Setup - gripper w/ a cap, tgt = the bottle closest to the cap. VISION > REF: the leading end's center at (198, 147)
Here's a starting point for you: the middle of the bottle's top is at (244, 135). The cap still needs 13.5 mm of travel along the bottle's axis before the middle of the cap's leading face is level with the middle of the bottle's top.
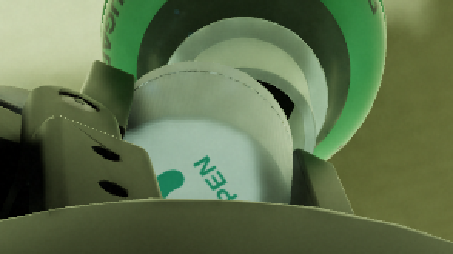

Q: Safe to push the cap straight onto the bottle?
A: No. Swing the cap's back end 2 degrees to the right and 5 degrees nearer to the camera, pivoting on its leading end. Shift the cap 0.0078 m to the right and 0.0028 m further from the camera. Then slide it straight on.

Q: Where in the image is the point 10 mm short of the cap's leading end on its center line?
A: (193, 175)

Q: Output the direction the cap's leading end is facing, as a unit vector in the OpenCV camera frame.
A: [0.10, -0.32, 0.94]

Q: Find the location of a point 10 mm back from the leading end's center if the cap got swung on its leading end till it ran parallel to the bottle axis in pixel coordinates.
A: (196, 170)

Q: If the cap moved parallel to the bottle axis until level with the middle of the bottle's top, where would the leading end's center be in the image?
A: (200, 119)

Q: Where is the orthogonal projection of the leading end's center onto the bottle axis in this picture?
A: (245, 164)
